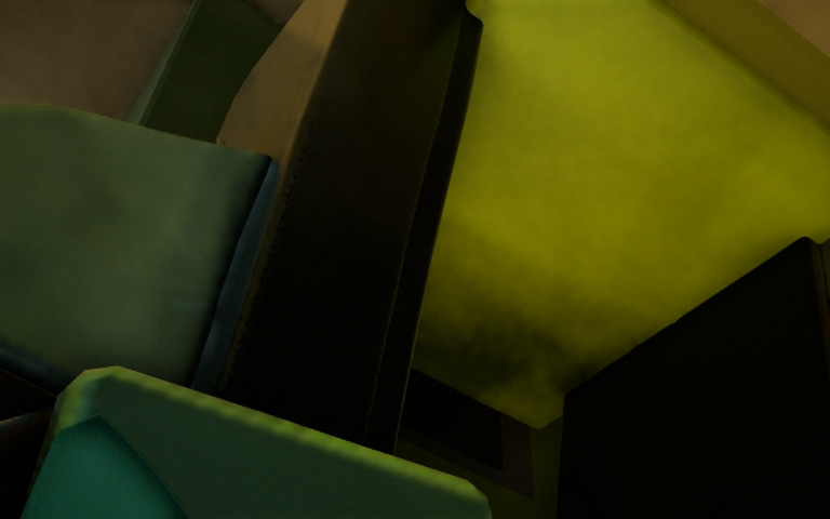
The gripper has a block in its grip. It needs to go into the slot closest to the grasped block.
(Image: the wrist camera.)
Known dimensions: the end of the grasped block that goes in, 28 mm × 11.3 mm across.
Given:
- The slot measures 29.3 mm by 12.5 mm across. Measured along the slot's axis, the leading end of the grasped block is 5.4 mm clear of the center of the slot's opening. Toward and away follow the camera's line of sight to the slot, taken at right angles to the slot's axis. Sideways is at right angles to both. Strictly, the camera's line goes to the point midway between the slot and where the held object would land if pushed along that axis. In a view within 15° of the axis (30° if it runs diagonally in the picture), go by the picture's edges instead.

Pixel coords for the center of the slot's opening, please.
(358, 340)

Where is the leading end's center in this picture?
(398, 306)

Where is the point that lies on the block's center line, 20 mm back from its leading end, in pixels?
(576, 146)

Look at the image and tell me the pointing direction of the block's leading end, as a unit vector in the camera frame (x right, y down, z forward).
[-0.59, 0.55, 0.59]

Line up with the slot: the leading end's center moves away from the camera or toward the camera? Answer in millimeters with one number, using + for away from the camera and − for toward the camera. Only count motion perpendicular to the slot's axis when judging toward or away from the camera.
0.2

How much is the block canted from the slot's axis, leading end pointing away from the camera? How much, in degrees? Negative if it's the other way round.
3

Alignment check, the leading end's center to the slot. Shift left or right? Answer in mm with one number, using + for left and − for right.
0.4

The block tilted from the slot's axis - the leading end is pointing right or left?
left

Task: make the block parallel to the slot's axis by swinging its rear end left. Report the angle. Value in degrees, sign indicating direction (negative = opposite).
3

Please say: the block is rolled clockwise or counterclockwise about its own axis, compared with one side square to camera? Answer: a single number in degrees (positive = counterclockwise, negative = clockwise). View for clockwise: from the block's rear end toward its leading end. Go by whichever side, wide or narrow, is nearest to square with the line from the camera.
30

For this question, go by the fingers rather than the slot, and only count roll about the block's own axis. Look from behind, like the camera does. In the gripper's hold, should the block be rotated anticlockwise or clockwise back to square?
It should be rotated clockwise by 3 degrees.

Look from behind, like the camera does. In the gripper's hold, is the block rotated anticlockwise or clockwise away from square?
It's rotated anticlockwise by 3 degrees.

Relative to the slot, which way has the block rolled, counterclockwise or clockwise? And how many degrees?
1° counterclockwise

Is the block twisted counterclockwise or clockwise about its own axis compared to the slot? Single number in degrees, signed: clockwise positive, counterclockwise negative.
-1
